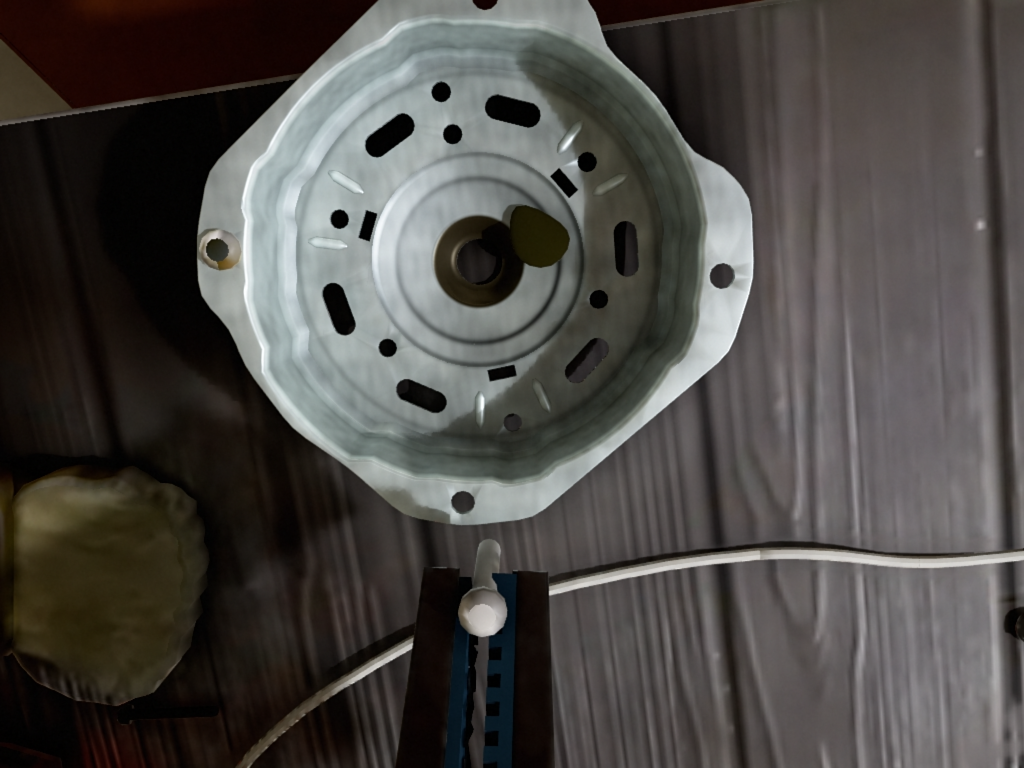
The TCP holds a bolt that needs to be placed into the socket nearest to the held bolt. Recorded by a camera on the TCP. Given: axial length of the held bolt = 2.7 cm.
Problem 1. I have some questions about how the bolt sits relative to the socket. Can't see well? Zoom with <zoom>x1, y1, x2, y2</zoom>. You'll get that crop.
<zoom>420, 470, 590, 640</zoom>
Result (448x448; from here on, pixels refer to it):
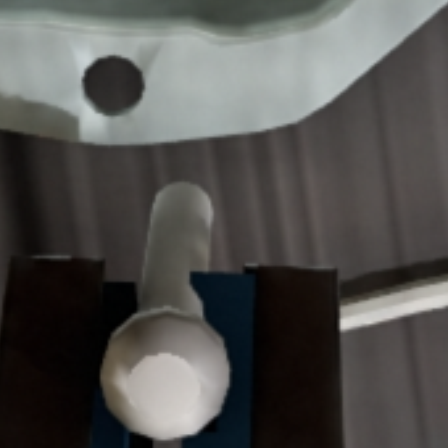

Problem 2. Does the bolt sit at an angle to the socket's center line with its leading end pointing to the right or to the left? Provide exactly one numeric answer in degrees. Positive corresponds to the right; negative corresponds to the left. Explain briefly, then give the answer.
Leading end at (182,206)
20 mm back along its center line: (169,330)
If it were straight, that would be at (173,332)
The difference has a component of 3.9 px to the left
At about 16.68 px/mm, that's 3.9 / 16.68 = 0.2 mm
Its back end leans asin(0.2 / 20) = 1° that way, so its leading end points to the right
=> 1

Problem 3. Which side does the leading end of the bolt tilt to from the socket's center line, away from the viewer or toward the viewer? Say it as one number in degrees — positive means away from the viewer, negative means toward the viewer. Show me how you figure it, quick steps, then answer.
Leading end at (182,206)
20 mm back along its center line: (169,330)
If it were straight, that would be at (173,332)
The difference has a component of 1.2 px toward the viewer
At about 15.7 px/mm, that's 1.2 / 15.7 = 0.1 mm
Its back end leans asin(0.1 / 20) = 0° that way
=> 0

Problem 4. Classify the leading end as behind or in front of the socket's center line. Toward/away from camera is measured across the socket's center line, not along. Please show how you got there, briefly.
Leading end at (182,206), socket at (112,86)
Gap along the axis ≈ 8.8 mm
Pushed straight in, it lands at (185,162)
Its miss has a component of 66.4 px away from the viewer
Scale that way ≈ 12.97 px/mm
Offset = 66.4 / 12.97 = 5.1 mm
=> Behind

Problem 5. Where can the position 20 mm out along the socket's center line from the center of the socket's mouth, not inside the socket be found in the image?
(93,185)

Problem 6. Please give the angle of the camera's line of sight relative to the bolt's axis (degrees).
21

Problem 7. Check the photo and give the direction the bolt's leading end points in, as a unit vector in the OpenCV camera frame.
[0.01, -0.16, 0.99]
